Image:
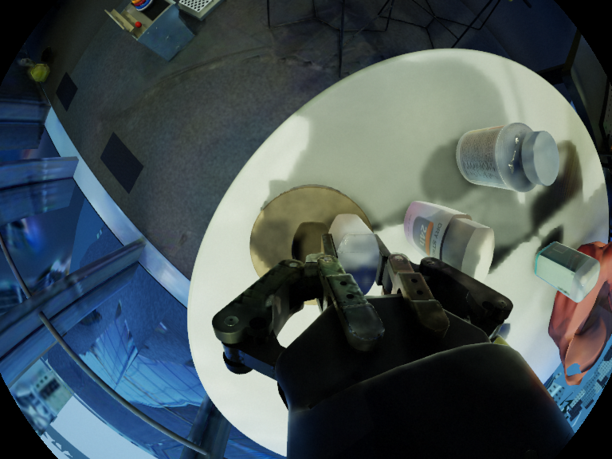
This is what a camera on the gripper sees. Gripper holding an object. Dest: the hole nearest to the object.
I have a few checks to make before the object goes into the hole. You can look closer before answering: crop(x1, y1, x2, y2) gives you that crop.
crop(260, 170, 440, 350)
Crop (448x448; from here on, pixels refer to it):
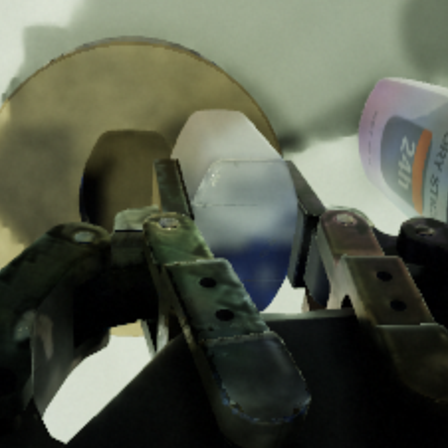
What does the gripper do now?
Tilt the object's tail end 2 degrees to the left and 7 degrees nearer to the camera, pivoting on its leading end. Move the object 0.0275 m to the left and 0.0049 m further from the camera. Then push it straight in.
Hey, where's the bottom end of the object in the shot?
[213, 178]
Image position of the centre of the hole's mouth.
[130, 202]
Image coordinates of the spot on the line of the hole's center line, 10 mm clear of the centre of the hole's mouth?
[129, 213]
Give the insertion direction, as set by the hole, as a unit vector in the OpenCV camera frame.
[0.04, -0.25, 0.97]
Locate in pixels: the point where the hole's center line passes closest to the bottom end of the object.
[129, 208]
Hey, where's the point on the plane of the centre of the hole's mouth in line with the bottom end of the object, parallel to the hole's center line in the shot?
[211, 174]
